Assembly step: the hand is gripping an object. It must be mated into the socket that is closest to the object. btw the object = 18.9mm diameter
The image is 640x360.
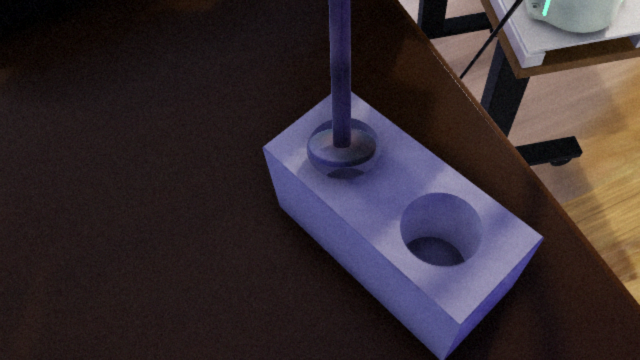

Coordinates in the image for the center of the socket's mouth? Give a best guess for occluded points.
(343, 147)

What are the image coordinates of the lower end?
(342, 149)

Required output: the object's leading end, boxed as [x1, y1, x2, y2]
[307, 133, 376, 168]

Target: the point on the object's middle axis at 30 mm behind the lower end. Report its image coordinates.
(340, 45)

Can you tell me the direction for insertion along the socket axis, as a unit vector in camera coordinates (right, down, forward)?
[0.08, 0.51, 0.86]

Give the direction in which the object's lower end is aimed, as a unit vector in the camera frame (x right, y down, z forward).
[0.04, 0.83, 0.56]

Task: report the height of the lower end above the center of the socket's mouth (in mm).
4.4 mm

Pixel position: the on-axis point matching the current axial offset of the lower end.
(342, 138)

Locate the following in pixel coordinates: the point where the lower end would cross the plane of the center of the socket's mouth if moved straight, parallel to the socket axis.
(342, 158)

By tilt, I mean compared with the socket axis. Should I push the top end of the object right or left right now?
Left

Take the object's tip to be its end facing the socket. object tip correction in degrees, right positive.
3

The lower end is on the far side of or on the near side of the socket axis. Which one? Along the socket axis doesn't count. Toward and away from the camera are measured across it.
near side

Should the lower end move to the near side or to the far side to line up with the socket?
far side

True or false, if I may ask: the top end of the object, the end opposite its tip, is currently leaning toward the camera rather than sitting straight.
False

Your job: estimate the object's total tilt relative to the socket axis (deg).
25°
